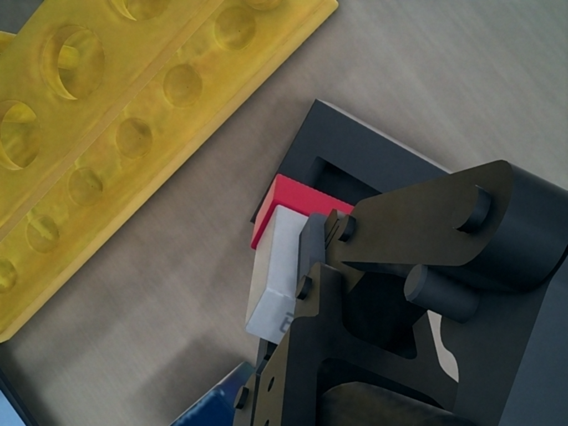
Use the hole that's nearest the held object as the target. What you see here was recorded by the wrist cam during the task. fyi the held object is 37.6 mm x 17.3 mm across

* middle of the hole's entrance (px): [350, 206]
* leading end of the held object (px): [319, 218]
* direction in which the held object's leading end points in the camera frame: [0.04, -0.41, 0.91]
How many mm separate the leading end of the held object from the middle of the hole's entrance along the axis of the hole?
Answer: Hard to tell from nearly end-on: probably 17 to 40 mm. A side view would help.
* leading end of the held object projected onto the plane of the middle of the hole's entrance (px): [336, 210]
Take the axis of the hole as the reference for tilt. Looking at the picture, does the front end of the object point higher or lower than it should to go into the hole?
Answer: higher
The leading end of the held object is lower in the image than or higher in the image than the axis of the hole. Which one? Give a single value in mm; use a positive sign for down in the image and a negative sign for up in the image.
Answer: 2
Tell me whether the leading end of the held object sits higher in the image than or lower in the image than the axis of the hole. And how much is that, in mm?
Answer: lower, 2 mm
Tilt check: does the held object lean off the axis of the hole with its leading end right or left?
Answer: left
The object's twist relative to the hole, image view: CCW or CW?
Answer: CCW
